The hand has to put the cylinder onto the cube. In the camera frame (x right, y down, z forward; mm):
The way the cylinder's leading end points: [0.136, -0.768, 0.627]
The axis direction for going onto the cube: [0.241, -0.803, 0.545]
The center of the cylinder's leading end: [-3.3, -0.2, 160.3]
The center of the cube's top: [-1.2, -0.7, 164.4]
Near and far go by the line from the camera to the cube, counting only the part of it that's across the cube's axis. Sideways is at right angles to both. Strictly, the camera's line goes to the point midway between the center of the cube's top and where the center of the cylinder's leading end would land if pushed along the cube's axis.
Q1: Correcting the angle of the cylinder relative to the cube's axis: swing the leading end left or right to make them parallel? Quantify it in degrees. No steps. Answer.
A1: right, 5°
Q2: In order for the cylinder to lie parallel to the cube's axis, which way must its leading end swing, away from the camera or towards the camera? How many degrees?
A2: towards, 6°
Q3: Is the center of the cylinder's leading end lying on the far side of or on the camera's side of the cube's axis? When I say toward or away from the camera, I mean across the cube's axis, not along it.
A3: camera's side
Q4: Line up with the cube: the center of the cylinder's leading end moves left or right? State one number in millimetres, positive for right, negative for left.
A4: 1.9
